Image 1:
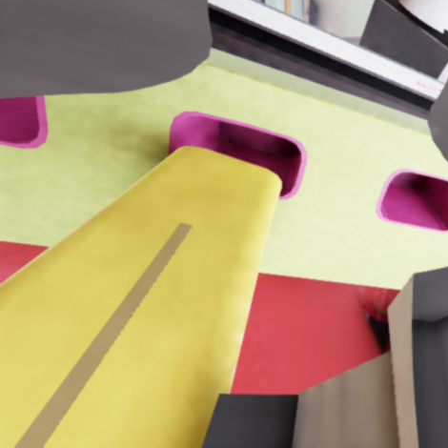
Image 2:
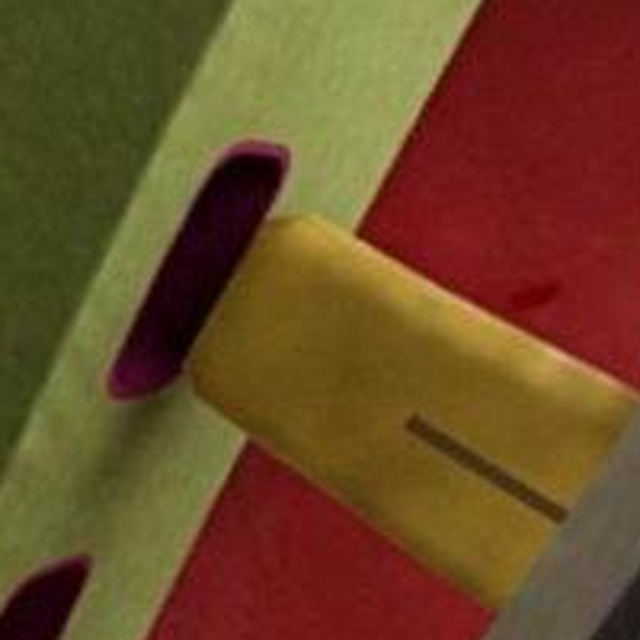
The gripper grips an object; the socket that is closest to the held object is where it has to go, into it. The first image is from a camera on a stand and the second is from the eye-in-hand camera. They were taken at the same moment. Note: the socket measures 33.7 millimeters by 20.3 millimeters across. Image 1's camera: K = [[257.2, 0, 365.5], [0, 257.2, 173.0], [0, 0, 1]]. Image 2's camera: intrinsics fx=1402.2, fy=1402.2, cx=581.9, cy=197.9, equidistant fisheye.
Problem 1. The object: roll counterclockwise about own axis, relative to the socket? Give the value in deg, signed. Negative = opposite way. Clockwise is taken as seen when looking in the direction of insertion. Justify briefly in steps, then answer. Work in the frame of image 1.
Across its leading end, its midline runs from (187,157) to (276,186)
Matched to the socket, that would run from (187,161) to (277,183)
So it's rolled about 6° clockwise
Final answer: -6
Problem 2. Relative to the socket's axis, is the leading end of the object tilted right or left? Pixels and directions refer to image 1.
right
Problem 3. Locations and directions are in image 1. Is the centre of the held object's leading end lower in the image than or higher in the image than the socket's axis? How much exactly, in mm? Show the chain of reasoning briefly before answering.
Leading end at (234,172), socket at (241,159)
Gap along the axis ≈ 4.0 mm
Pushed straight in, it lands at (238,167)
Its miss has a component of 7.7 px down in the image
Scale that way ≈ 3.19 px/mm
Offset = 7.7 / 3.19 = 2.4 mm
Final answer: lower, 2.4 mm
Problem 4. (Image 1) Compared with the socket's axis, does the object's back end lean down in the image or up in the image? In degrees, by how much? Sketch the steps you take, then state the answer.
Leading end at (234,172)
30 mm back along its center line: (175,263)
If it were straight, that would be at (184,241)
The difference has a component of 23.5 px down in the image
At about 4.53 px/mm, that's 23.5 / 4.53 = 5.2 mm
Its back end leans asin(5.2 / 30) = 10° that way, so its leading end points up in the image
Final answer: down, 10°
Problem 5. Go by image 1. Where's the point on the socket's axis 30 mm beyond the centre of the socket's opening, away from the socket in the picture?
(197,217)
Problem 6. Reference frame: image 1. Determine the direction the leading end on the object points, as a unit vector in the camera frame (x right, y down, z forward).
[-0.05, -0.57, 0.82]
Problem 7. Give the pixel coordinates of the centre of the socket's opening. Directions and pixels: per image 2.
(199,272)
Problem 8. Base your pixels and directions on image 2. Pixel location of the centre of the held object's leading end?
(232,290)
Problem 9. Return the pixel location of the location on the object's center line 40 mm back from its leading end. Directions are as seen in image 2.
(503,465)
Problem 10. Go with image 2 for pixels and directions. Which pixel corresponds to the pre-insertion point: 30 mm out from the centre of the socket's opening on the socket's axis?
(393,403)
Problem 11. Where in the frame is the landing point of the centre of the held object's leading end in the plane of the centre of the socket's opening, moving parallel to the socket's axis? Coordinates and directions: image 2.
(208,274)
